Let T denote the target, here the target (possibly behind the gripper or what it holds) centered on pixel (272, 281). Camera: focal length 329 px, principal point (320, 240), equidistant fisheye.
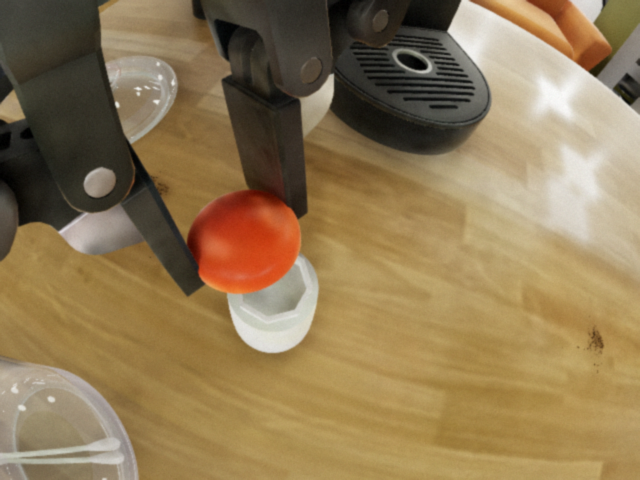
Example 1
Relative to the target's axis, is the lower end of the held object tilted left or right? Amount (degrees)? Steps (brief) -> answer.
Lower end at (244, 243)
10 mm back along its center line: (236, 218)
If it were straight, that would be at (241, 226)
The difference has a component of 5.4 px left
At about 4.27 px/mm, that's 5.4 / 4.27 = 1.3 mm
Its back end leans asin(1.3 / 10) = 7° that way, so its lower end points right
Final answer: right, 7°

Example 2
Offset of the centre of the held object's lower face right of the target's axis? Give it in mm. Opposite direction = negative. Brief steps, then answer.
Lower end at (244, 243), target at (272, 281)
Gap along the axis ≈ 15.1 mm
Pushed straight on, it lands at (248, 263)
Its miss has a component of 22.8 px left
Scale that way ≈ 3.35 px/mm
Offset = 22.8 / 3.35 = 6.8 mm
Final answer: -6.8

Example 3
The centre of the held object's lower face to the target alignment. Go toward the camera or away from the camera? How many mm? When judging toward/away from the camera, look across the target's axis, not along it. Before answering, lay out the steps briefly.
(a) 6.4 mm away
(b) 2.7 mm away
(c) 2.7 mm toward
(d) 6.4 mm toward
Lower end at (244, 243), target at (272, 281)
Gap along the axis ≈ 15.1 mm
Pushed straight on, it lands at (248, 263)
Its miss has a component of 20.4 px away from the camera
Scale that way ≈ 3.2 px/mm
Offset = 20.4 / 3.2 = 6.4 mm
Final answer: d

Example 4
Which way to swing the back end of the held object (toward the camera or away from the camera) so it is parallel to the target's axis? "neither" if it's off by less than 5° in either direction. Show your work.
If it were straight, the held object would be seen about 24° from end-on
It's seen about 37° from end-on
Its back end leans 37 - 24 = 13° away from the camera, so its lower end points toward the camera
Final answer: toward

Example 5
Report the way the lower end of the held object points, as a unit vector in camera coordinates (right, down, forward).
[0.02, 0.58, 0.81]

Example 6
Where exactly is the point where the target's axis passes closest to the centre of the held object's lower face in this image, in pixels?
(273, 264)

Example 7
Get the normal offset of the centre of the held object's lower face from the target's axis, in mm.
9.3 mm
